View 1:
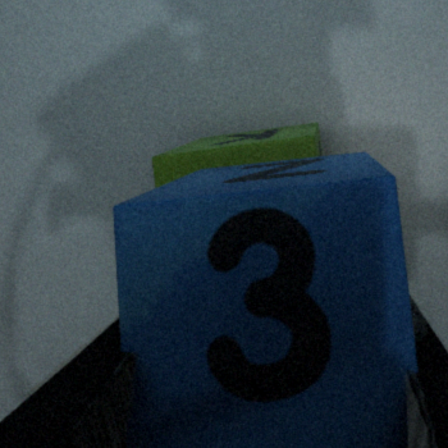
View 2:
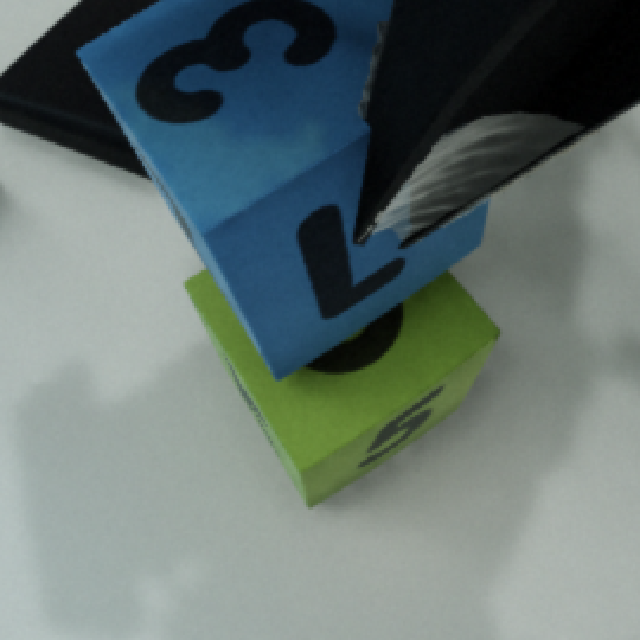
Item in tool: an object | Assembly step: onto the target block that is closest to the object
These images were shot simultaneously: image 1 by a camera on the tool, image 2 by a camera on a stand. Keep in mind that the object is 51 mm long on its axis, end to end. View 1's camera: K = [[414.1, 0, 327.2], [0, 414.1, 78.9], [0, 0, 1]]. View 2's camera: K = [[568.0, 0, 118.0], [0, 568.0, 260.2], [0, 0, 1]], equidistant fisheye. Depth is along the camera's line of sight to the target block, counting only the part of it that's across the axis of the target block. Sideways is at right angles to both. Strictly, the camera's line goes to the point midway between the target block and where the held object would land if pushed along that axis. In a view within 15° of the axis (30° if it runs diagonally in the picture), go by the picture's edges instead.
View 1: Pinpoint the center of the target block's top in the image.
(242, 226)
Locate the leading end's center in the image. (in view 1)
(291, 246)
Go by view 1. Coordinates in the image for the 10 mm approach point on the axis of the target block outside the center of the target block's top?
(235, 238)
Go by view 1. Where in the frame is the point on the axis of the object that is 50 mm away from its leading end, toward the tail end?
(267, 339)
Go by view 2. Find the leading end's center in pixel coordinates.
(318, 227)
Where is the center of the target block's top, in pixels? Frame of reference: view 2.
(337, 306)
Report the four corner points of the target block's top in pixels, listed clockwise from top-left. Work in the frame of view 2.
(180, 281), (358, 174), (504, 331), (299, 475)
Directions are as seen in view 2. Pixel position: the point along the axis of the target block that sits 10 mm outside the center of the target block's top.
(337, 281)
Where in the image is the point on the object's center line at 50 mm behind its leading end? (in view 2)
(269, 37)
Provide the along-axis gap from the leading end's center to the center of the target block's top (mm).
6.2 mm
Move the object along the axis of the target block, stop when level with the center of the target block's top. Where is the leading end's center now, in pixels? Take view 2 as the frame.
(320, 244)
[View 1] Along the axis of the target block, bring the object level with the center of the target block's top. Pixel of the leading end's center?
(293, 239)
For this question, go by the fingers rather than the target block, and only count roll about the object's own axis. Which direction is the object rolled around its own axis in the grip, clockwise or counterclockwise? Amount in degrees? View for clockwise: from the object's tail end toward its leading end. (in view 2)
Counterclockwise, 9°
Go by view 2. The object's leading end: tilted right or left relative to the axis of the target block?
Right
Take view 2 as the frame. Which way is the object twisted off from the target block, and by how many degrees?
Clockwise, 2°
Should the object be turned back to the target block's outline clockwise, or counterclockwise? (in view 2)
counterclockwise
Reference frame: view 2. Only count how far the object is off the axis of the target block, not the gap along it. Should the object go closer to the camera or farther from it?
Closer
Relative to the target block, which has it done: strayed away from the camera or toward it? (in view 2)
away
